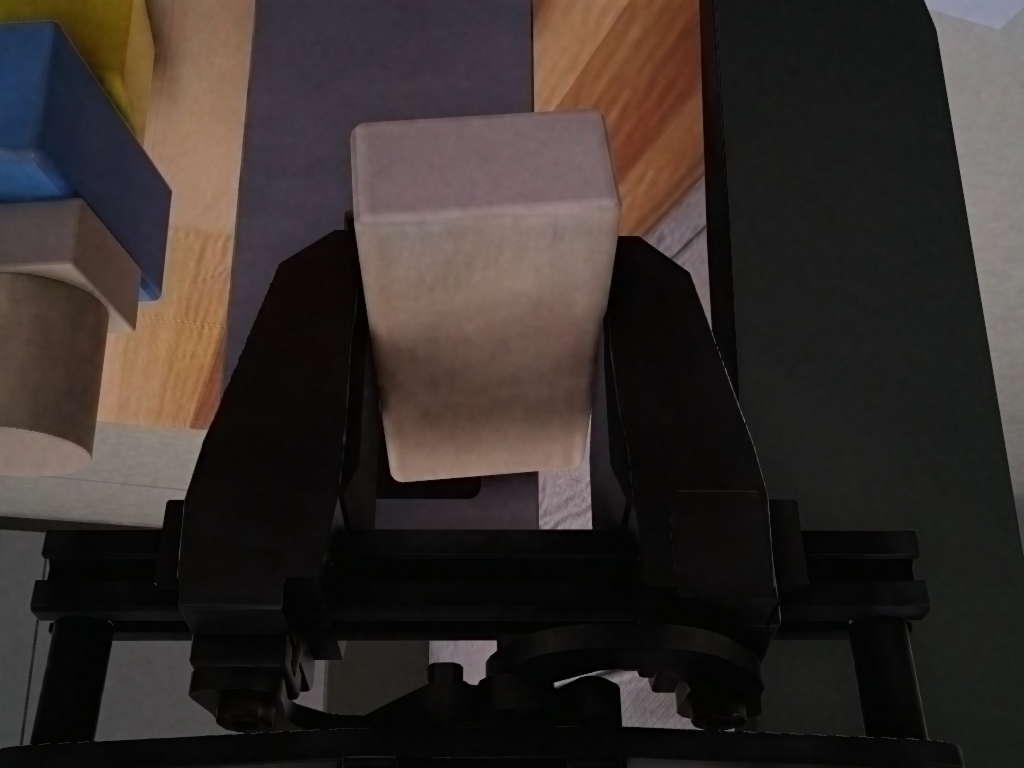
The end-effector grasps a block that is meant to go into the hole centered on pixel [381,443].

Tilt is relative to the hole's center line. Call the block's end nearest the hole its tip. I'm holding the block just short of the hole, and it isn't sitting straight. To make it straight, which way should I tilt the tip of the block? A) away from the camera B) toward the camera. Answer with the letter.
A
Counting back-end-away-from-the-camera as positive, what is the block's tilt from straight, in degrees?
10.1 degrees
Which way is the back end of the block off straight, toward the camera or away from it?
Away from the camera, by 10.1°.
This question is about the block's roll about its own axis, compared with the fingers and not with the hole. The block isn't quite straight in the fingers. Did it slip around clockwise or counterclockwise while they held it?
It slipped around counterclockwise, 5.4 degrees.
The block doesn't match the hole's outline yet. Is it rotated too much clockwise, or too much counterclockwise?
It's rotated too much counterclockwise.
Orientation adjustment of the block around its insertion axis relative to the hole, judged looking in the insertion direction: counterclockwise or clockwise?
clockwise
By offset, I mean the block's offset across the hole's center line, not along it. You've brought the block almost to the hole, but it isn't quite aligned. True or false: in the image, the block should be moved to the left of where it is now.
True
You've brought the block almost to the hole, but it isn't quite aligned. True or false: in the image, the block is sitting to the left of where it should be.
False
